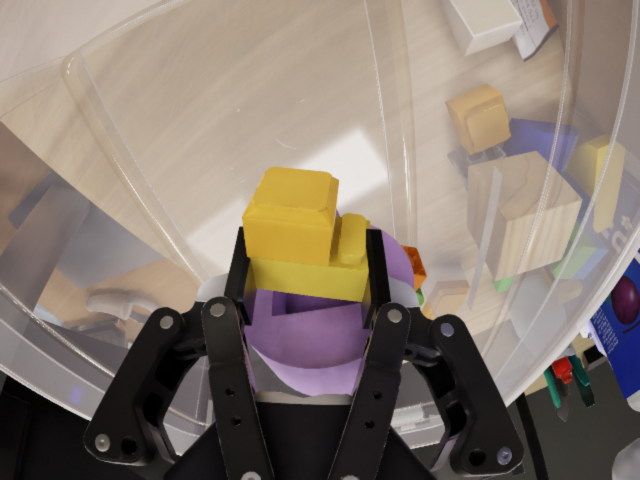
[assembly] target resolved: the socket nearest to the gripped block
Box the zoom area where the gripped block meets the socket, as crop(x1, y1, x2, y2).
crop(170, 160, 430, 420)
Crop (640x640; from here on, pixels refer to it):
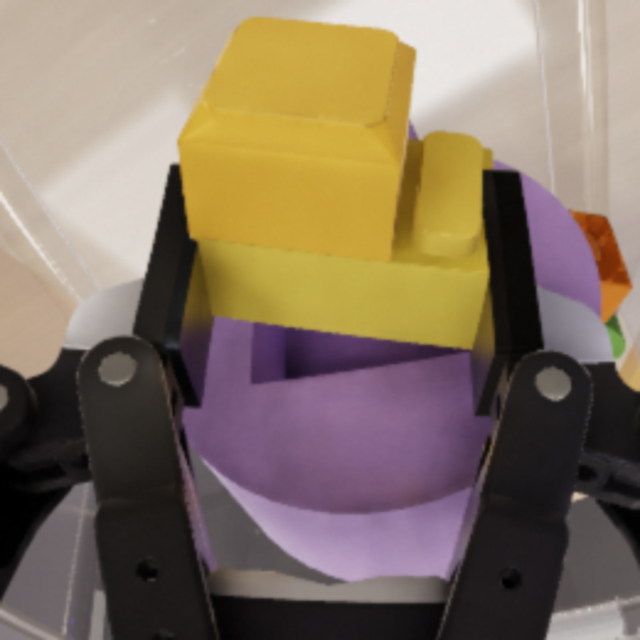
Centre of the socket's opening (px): (369, 297)
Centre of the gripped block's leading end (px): (348, 267)
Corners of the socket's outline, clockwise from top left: (256, 255), (477, 216), (503, 346), (250, 385)
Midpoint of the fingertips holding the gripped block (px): (345, 189)
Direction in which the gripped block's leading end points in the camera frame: [-0.06, 0.75, 0.66]
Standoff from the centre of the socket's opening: 18.5 mm
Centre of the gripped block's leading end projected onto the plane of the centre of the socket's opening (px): (368, 324)

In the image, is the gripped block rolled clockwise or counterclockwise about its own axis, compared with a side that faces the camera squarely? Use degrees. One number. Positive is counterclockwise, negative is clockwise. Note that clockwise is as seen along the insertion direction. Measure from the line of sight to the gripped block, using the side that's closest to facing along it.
-5

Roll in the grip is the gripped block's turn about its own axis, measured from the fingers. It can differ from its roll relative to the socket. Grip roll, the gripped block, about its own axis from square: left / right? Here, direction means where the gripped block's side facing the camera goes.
Left

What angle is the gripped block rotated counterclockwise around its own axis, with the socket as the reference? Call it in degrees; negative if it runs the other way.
-10

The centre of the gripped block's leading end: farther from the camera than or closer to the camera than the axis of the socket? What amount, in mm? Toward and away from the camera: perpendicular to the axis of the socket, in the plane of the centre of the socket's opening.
Closer, 6.5 mm

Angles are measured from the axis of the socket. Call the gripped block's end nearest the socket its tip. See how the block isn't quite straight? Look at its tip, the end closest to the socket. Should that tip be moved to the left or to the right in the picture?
Right

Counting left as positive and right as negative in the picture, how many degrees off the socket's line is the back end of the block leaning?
-15°

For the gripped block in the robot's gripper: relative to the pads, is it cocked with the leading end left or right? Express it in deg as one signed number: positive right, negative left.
-1
